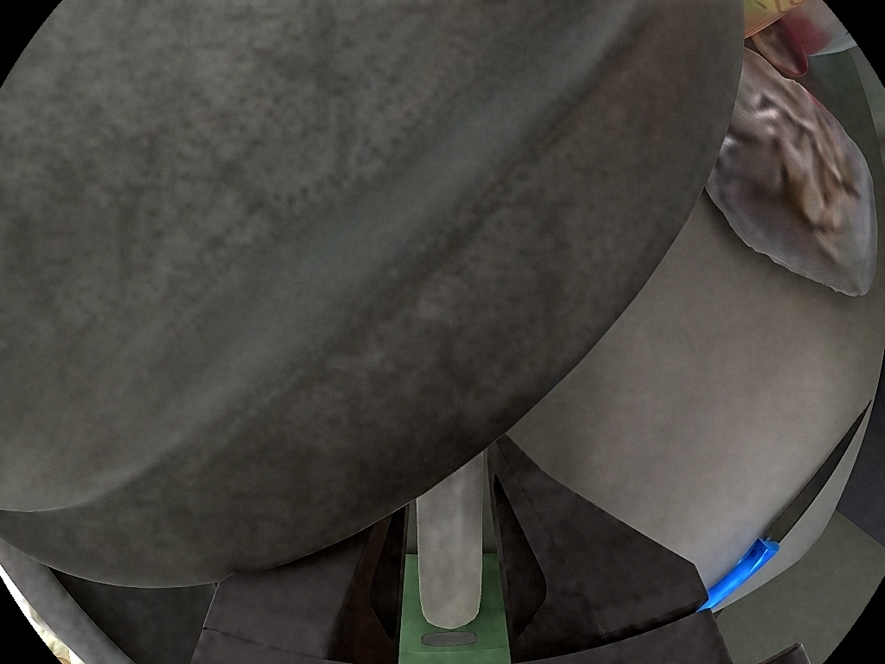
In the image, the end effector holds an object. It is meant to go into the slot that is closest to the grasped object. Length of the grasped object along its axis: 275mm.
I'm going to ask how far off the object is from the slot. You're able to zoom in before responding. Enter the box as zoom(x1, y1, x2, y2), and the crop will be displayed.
zoom(350, 450, 550, 650)
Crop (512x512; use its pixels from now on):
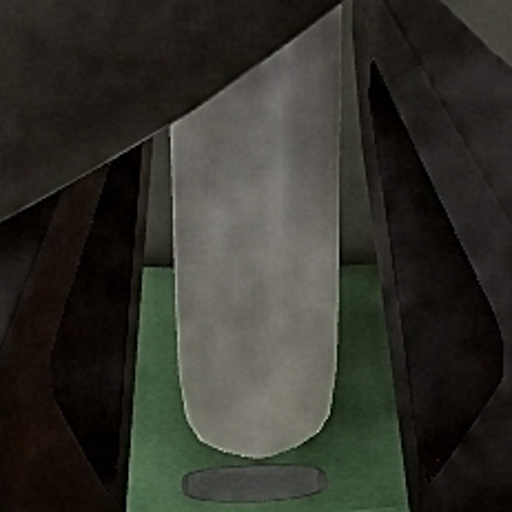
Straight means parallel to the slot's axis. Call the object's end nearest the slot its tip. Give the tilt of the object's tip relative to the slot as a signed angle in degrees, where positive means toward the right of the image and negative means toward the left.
+3°
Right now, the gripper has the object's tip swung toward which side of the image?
Right
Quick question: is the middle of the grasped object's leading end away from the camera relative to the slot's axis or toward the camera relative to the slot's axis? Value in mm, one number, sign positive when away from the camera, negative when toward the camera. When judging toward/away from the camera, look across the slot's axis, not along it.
-0.2
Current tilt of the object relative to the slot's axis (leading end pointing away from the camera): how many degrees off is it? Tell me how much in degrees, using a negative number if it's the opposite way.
1
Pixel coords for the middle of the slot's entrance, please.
[254, 483]
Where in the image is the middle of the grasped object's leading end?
[258, 441]
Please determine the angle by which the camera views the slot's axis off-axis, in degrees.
29
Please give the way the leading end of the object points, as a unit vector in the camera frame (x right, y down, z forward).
[0.02, 0.98, 0.19]
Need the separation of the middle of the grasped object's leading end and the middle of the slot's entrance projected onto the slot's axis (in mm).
18.3
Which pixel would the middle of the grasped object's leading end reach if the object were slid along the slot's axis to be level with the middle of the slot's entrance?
[254, 484]
